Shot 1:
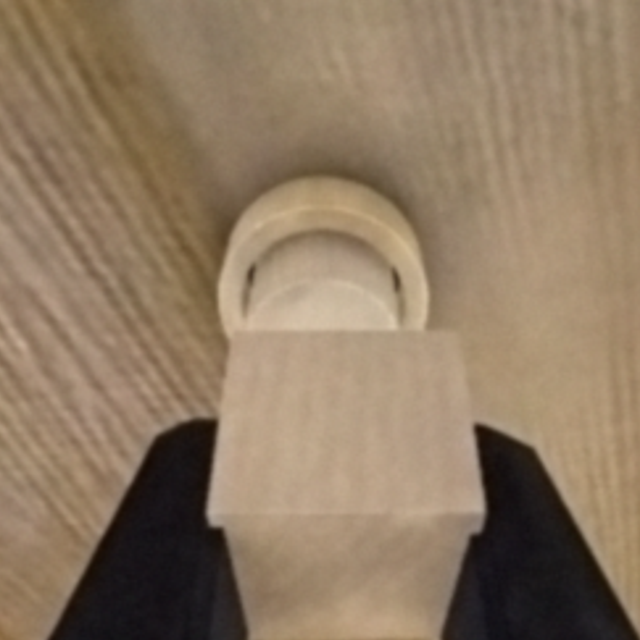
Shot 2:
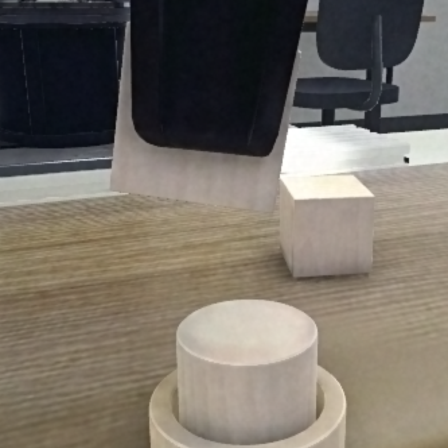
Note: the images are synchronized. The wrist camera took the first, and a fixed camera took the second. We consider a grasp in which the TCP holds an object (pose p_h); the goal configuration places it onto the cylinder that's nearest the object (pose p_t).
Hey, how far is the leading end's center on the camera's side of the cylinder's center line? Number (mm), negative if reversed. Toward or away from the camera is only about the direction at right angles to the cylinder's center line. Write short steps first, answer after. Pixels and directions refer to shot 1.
Shot 1: leading end at [346, 408], cylinder at [322, 352]
Shot 2: leading end at [196, 181], cylinder at [247, 327]
Let g be the gap along the axis, d the offset away from shot 1's camera, and s the offset to the right in shot 1
s ≈ 3.8 mm
In shot 1 it looks 7.9 mm out along the axis: 0.54 g + 0.84 d - 0.02 s = 7.9
In shot 2 it looks 28.7 mm out along the axis: 0.89 g + 0.45 s = 28.7
Solving: g = 30.3 mm, d = -10.0 mm
Final answer: 10.0

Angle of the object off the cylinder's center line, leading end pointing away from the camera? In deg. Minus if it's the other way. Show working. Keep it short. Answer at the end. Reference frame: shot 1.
Leading end at [346, 408]
20 mm back along its center line: [346, 521]
If it were straight, that would be at [348, 505]
The difference has a component of 17.6 px away from the camera
At about 5.6 px/mm, that's 17.6 / 5.6 = 3.1 mm
Its back end leans asin(3.1 / 20) = 9° that way, so its leading end points towards the camera
Final answer: -9

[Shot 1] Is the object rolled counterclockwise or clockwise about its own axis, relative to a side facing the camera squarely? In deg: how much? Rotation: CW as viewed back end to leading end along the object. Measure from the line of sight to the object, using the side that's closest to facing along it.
0°
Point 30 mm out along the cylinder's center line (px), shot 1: [320, 459]
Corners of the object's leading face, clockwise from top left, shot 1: [231, 328], [459, 329], [437, 472], [254, 473]
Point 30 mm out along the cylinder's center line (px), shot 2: [246, 187]
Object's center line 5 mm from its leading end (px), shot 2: [200, 157]
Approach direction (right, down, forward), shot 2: [-0.02, 0.96, 0.29]
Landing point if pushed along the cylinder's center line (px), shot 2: [200, 320]
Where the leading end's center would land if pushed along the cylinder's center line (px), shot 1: [344, 304]
